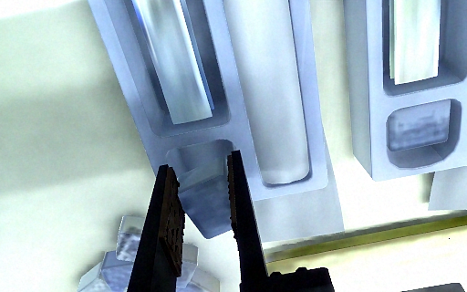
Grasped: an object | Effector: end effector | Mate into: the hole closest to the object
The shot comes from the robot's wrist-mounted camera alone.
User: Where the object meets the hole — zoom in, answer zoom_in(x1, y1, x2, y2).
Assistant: zoom_in(110, 70, 290, 250)
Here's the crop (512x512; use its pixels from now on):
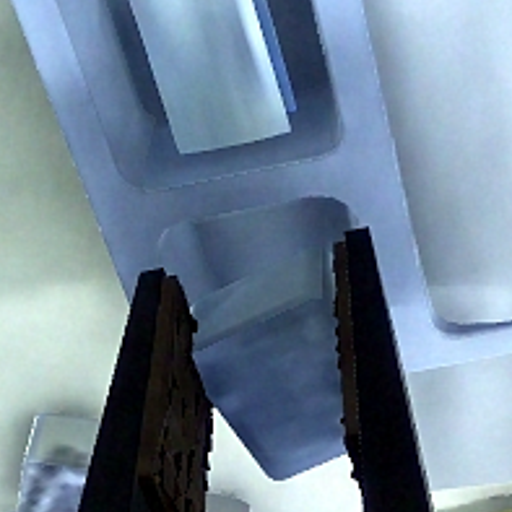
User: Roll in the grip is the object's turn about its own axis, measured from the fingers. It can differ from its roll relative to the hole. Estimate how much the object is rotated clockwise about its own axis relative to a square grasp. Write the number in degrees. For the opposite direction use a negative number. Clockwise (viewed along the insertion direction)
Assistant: -16
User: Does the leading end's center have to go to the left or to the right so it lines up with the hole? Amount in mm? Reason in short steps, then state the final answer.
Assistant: Leading end at (298, 334), hole at (270, 289)
Gap along the axis ≈ 13.7 mm
Pushed straight in, it lands at (298, 289)
Its miss has a component of 27.5 px to the right
Scale that way ≈ 5.32 px/mm
Offset = 27.5 / 5.32 = 5.2 mm
Final answer: 5.2 mm left
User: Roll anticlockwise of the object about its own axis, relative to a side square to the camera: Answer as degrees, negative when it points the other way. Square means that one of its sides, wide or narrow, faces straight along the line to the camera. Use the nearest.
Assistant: 30
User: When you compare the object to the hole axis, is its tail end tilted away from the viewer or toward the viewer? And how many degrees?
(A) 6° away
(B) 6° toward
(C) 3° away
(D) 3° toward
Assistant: D
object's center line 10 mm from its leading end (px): (297, 368)
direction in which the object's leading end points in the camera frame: [-0.03, -0.49, 0.87]
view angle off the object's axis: 35°
